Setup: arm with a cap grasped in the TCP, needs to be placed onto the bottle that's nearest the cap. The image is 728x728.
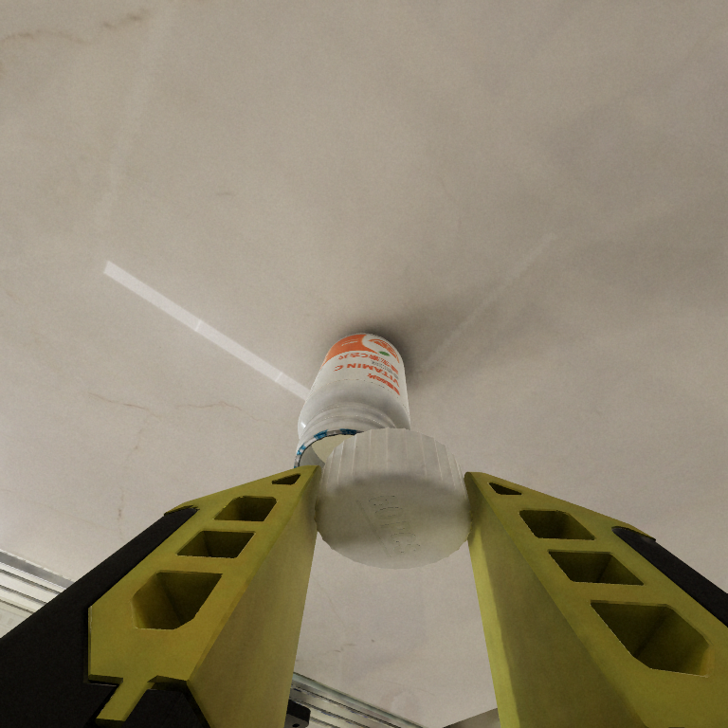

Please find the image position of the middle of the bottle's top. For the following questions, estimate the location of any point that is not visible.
(347, 474)

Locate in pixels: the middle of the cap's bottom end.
(391, 480)

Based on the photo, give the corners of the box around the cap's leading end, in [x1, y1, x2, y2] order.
[322, 426, 461, 523]

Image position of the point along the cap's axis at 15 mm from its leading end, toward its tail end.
(392, 526)

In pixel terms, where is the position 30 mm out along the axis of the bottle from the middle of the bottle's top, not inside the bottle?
(332, 570)

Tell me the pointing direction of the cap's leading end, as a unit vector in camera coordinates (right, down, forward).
[0.06, -0.48, 0.87]

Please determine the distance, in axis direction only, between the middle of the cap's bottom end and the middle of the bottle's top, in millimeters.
4.2 mm

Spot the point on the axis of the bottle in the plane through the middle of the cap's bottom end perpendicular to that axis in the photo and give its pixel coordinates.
(346, 484)

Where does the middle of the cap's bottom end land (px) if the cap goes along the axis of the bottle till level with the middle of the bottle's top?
(390, 470)

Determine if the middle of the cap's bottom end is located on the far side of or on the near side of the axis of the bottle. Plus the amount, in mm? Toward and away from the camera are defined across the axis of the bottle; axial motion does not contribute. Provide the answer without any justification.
Near side, 3.5 mm

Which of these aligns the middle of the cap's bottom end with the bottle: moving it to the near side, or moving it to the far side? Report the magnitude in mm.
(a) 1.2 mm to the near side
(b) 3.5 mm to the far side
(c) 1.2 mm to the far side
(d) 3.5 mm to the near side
b

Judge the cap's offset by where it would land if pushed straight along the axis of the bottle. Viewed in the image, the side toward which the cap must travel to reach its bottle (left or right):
Left

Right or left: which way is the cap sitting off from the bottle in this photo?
right

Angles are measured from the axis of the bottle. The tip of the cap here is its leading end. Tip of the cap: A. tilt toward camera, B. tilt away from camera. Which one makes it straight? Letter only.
B
